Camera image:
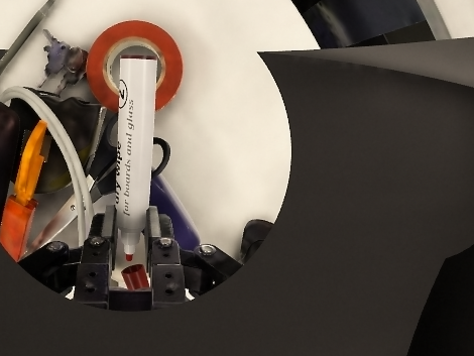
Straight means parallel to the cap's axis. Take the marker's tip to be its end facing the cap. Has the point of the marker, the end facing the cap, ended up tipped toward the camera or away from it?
Away from it
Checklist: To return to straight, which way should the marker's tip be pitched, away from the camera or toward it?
The tip should be pitched 17.8° toward the camera.
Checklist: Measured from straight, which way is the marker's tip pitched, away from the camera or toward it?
The tip is pitched 17.8° away from the camera.
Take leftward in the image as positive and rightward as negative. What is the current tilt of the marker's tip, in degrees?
18.4°
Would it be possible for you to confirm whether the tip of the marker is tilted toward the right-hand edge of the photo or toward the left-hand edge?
It is tilted toward the left-hand edge.
